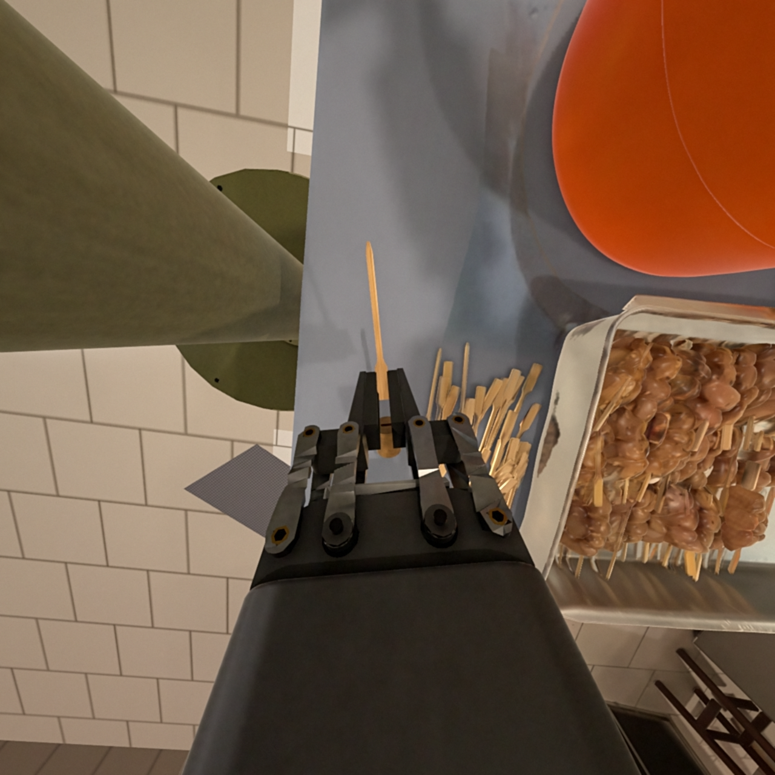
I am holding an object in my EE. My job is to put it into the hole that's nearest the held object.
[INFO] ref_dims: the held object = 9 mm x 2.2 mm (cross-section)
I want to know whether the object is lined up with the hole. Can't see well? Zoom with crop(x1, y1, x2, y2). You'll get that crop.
crop(330, 360, 430, 460)
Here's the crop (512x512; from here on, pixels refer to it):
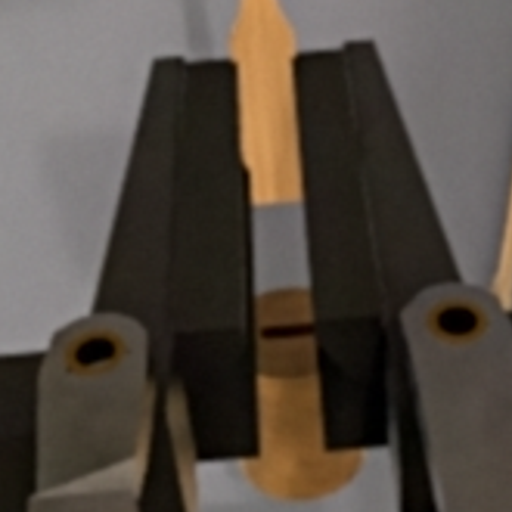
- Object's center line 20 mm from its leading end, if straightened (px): [267, 85]
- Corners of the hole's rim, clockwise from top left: [259, 327], [320, 322], [321, 335], [260, 340]
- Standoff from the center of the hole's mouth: 25.5 mm
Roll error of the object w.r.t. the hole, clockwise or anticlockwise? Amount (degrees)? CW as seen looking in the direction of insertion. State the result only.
1° clockwise
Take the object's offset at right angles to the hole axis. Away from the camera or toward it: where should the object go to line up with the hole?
Toward it
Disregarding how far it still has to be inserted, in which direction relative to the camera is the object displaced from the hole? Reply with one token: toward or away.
away
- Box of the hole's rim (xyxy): [259, 322, 321, 340]
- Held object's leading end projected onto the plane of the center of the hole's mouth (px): [290, 323]
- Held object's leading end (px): [278, 198]
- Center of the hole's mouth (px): [290, 331]
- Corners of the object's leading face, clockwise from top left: [249, 196], [307, 191], [308, 200], [249, 204]
